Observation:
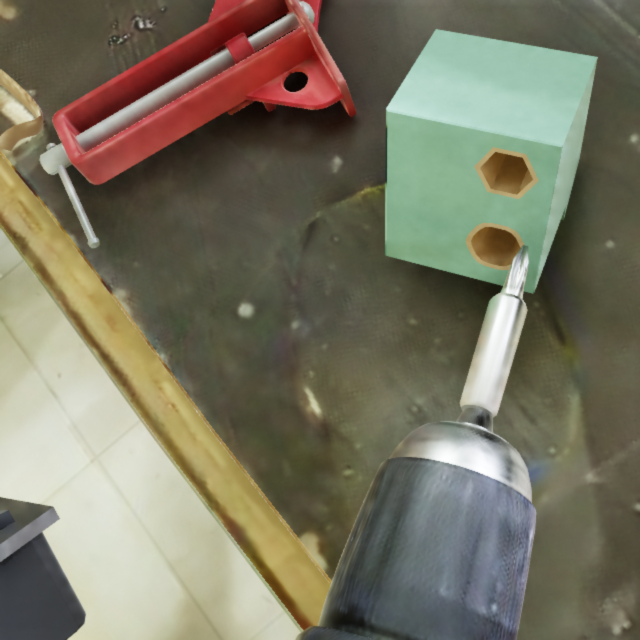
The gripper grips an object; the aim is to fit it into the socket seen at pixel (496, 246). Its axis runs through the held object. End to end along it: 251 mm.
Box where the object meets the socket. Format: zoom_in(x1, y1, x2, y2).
zoom_in(410, 150, 620, 360)
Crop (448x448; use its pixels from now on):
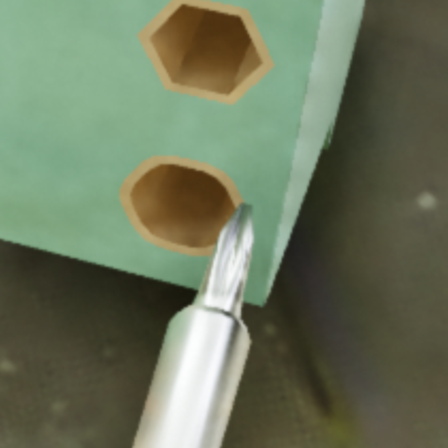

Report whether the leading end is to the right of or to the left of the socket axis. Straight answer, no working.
Right

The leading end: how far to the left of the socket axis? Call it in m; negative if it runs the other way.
-0.0072

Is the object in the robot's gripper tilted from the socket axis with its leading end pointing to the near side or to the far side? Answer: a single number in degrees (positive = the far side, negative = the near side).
-13

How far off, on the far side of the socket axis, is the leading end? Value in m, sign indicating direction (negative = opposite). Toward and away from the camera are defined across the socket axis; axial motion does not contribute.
-0.0068

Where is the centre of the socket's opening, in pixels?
(183, 206)

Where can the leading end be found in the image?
(247, 203)

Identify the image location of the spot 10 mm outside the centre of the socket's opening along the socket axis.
(161, 258)

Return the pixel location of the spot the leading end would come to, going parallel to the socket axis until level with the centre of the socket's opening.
(252, 190)

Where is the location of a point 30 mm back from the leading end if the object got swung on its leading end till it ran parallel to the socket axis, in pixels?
(180, 374)
